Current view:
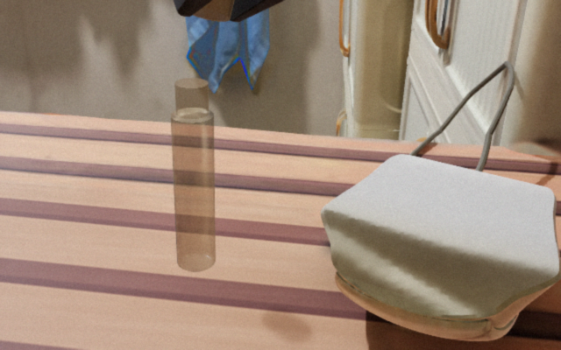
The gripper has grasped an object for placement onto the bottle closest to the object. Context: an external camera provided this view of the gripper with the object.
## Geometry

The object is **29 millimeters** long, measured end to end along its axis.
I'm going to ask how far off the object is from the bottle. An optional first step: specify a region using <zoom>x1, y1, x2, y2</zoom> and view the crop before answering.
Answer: <zoom>120, 0, 290, 170</zoom>
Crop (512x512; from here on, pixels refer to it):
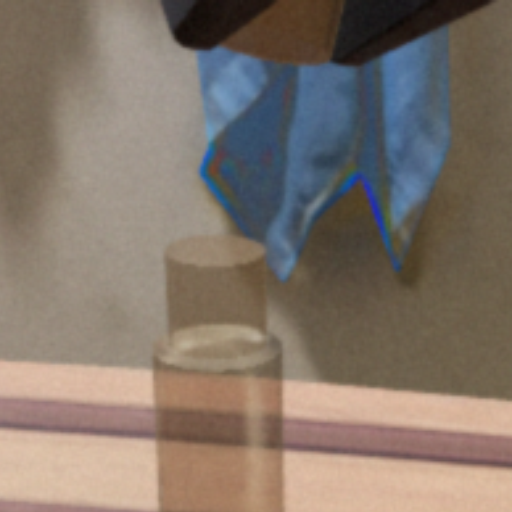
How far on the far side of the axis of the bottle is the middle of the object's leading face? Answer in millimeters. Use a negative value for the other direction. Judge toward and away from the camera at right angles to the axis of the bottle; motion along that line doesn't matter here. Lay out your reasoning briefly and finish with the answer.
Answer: Lower end at (259, 40), bottle at (215, 250)
Gap along the axis ≈ 23.6 mm
Pushed straight on, it lands at (264, 275)
Its miss has a component of 26.0 px toward the camera
Scale that way ≈ 3.12 px/mm
Offset = 26.0 / 3.12 = 8.3 mm
So: -8.3
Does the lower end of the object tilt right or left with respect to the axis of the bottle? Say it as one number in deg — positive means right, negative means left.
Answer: -13
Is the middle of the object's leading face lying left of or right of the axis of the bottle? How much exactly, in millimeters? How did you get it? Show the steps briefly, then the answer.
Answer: Lower end at (259, 40), bottle at (215, 250)
Gap along the axis ≈ 23.6 mm
Pushed straight on, it lands at (264, 275)
Its miss has a component of 48.6 px right
Scale that way ≈ 9.76 px/mm
Offset = 48.6 / 9.76 = 5.0 mm
So: Right, 5.0 mm
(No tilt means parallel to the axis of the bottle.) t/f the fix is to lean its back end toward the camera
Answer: false
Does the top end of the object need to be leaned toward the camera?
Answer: No
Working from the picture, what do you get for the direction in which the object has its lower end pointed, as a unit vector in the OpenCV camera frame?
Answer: [-0.26, 0.86, 0.44]
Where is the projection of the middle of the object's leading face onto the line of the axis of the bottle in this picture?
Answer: (207, 22)
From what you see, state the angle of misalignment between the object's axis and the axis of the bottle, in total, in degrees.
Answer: 13°
